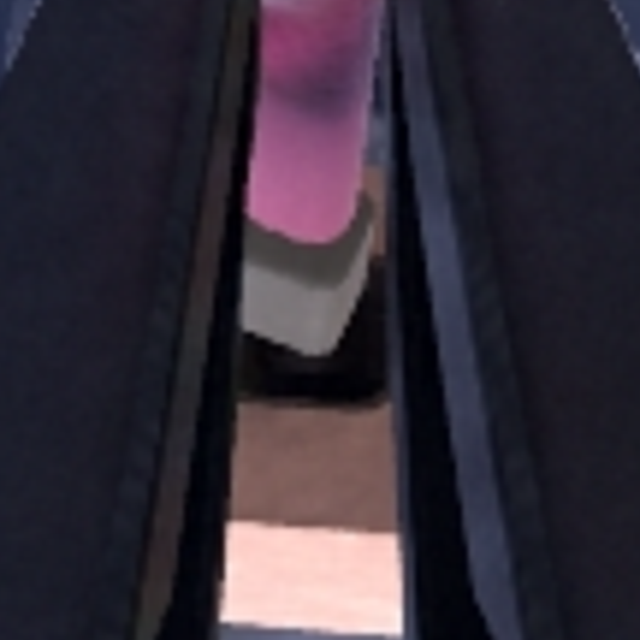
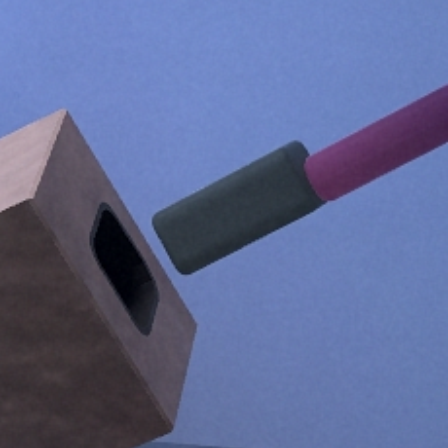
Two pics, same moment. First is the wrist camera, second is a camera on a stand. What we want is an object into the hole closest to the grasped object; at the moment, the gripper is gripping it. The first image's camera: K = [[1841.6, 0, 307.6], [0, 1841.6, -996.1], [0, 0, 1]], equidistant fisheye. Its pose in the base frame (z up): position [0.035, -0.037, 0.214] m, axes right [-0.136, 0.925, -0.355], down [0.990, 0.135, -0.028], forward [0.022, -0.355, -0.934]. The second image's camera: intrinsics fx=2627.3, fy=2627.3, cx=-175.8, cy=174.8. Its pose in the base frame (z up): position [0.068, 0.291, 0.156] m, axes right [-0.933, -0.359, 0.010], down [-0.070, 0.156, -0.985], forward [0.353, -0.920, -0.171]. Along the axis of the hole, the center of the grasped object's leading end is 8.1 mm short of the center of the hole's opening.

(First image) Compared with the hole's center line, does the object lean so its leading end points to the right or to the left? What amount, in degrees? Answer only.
Left, 2 deg
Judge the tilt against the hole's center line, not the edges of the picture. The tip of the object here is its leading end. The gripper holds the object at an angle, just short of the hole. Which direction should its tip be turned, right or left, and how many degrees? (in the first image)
Right, 2 degrees
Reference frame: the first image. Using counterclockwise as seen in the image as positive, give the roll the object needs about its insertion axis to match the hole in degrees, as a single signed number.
18
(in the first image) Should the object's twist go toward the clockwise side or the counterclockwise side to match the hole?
counterclockwise
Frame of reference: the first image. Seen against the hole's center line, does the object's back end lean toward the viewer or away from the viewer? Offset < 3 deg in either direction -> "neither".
Toward
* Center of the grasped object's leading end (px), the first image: (297, 299)
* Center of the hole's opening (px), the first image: (307, 327)
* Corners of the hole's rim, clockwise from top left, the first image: (232, 251), (398, 262), (386, 404), (212, 391)
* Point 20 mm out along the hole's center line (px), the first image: (298, 249)
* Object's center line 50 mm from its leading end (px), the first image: (305, 94)
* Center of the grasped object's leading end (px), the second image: (174, 242)
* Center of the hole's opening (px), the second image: (125, 267)
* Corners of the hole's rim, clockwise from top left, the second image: (106, 200), (157, 285), (144, 336), (90, 248)
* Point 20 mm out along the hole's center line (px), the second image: (248, 212)
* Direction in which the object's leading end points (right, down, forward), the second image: [-0.76, 0.44, 0.47]
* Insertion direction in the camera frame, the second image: [-0.82, 0.40, 0.40]
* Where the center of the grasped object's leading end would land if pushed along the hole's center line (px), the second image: (124, 264)
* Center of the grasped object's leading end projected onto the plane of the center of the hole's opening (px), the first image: (301, 328)
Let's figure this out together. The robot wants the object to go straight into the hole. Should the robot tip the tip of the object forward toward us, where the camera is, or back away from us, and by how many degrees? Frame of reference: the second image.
Forward toward us, 5 degrees.
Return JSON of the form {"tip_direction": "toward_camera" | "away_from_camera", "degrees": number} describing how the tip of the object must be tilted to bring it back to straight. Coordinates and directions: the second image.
{"tip_direction": "toward_camera", "degrees": 5}
